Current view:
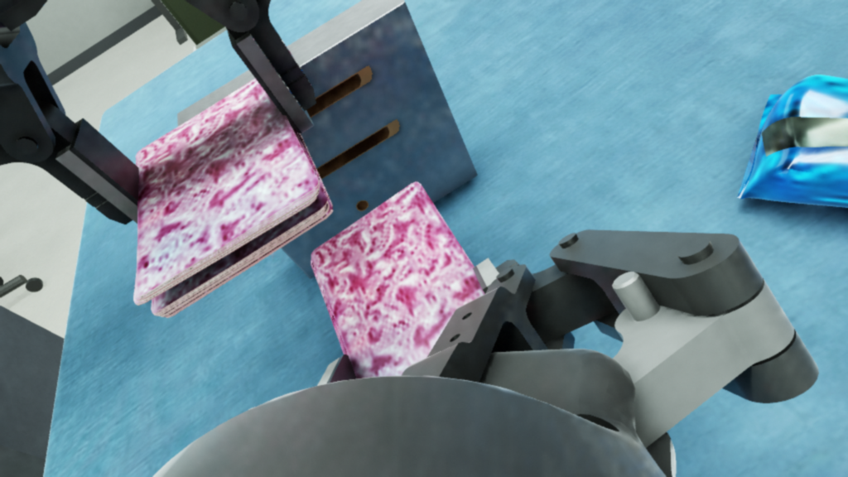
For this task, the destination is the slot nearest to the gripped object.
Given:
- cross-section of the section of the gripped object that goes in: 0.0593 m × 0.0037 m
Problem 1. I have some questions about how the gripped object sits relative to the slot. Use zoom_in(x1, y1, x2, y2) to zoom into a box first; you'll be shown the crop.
zoom_in(120, 50, 500, 430)
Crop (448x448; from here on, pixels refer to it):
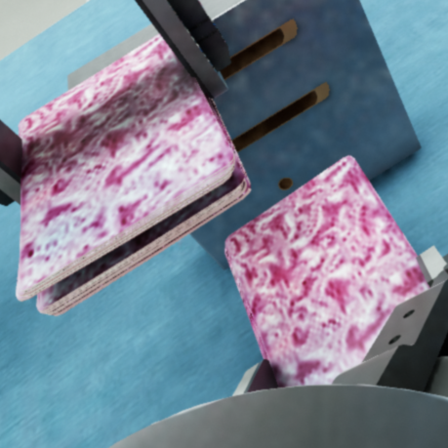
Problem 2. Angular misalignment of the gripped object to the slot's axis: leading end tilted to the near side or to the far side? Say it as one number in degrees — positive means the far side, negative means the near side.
-10
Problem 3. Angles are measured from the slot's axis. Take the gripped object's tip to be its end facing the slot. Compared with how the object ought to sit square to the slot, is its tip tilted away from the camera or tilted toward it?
Toward it
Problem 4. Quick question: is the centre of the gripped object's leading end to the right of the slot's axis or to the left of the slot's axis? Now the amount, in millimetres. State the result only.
right, 0.3 mm
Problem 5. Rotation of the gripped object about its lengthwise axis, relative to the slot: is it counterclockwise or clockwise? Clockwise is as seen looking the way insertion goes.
counterclockwise
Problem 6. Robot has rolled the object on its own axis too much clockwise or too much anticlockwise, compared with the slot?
anticlockwise
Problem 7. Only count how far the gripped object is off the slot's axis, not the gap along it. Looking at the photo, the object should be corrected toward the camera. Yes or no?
Yes
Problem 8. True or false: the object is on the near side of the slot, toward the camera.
False
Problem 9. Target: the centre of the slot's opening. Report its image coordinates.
(252, 135)
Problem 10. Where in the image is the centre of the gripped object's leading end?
(286, 200)
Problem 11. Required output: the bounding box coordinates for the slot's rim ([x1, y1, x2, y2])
[188, 90, 316, 180]
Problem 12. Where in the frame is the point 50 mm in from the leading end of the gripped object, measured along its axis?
(338, 306)
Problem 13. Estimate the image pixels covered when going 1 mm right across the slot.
2.5
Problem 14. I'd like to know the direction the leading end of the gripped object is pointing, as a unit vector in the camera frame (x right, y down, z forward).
[-0.40, -0.69, 0.60]
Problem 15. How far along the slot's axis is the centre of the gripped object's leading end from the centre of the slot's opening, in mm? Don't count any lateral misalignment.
34.2 mm
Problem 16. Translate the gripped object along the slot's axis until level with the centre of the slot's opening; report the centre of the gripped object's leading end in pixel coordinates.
(262, 153)
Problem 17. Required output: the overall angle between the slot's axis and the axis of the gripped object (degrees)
10°
